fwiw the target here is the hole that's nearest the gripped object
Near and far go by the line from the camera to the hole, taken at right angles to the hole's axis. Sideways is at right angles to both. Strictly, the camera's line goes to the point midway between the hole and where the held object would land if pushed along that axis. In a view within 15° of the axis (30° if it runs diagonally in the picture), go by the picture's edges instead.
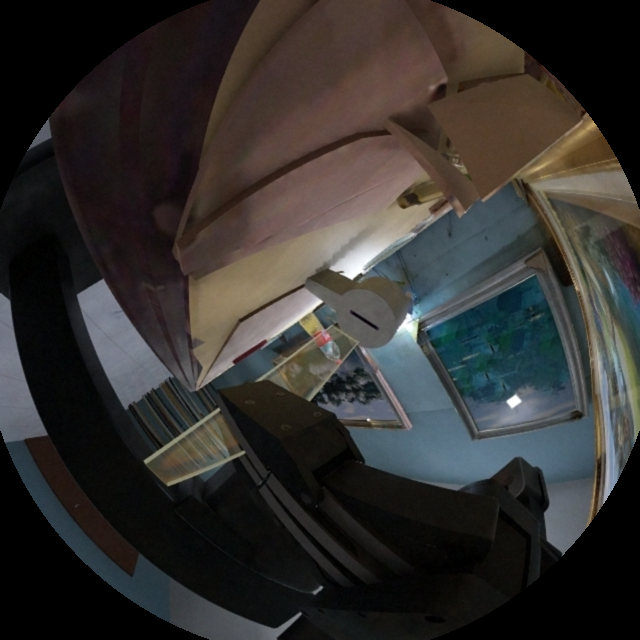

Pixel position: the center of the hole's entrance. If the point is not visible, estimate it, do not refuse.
(364, 320)

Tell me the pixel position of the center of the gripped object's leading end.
(345, 333)

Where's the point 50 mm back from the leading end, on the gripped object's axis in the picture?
(327, 352)

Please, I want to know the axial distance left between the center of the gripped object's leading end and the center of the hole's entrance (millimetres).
33.7 mm

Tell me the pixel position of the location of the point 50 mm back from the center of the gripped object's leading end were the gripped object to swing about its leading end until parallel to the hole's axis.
(313, 363)

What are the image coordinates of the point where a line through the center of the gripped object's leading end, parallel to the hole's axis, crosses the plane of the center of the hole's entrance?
(362, 318)

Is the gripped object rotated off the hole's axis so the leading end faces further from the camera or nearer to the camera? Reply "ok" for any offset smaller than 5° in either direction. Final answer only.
further

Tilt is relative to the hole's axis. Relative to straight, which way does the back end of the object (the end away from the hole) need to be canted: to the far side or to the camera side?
Far side

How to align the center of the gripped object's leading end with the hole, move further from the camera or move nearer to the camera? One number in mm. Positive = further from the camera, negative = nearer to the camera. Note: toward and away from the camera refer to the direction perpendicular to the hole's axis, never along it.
-0.4
